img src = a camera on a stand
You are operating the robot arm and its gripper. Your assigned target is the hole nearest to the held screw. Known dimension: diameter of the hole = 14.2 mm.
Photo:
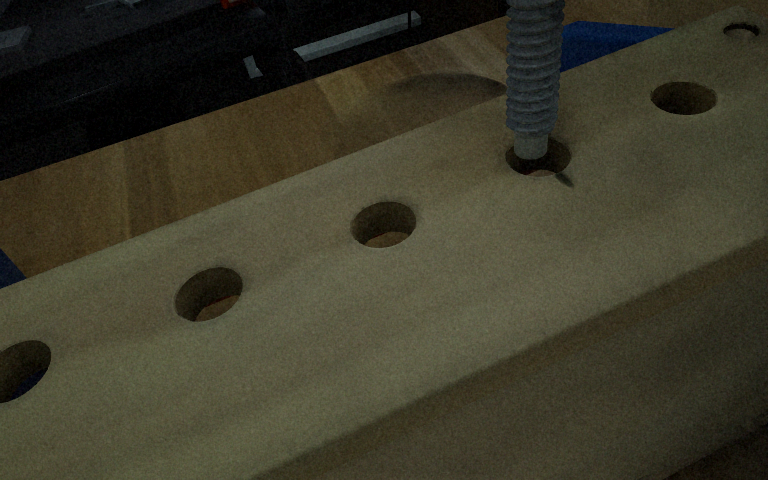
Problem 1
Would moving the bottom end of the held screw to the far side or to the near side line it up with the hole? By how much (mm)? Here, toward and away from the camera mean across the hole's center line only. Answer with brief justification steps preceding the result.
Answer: Leading end at (530, 151), hole at (538, 155)
Gap along the axis ≈ 2.6 mm
Pushed straight in, it lands at (530, 160)
Its miss has a component of 5.2 px to the near side
Scale that way ≈ 2.75 px/mm
Offset = 5.2 / 2.75 = 1.9 mm
=> 1.9 mm to the far side

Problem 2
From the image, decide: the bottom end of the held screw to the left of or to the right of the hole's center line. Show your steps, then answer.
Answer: Leading end at (530, 151), hole at (538, 155)
Gap along the axis ≈ 2.6 mm
Pushed straight in, it lands at (530, 160)
Its miss has a component of 8.2 px left
Scale that way ≈ 4.44 px/mm
Offset = 8.2 / 4.44 = 1.8 mm
=> Left

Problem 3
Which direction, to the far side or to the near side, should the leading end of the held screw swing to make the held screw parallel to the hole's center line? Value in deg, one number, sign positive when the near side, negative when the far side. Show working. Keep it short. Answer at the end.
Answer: If it were straight, the held screw would be seen about 51° from end-on
It's seen about 57° from end-on
Its top leans 57 - 51 = 6° to the far side, so its leading end points to the near side
=> -6

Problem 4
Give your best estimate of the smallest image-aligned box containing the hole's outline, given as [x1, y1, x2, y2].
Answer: [507, 136, 570, 175]

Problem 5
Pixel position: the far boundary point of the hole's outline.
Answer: (539, 136)

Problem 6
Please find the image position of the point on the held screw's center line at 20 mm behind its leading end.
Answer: (533, 69)

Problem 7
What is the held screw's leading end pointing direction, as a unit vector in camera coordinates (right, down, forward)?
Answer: [0.13, 0.75, 0.64]

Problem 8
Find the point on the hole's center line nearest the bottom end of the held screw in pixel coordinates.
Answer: (538, 146)
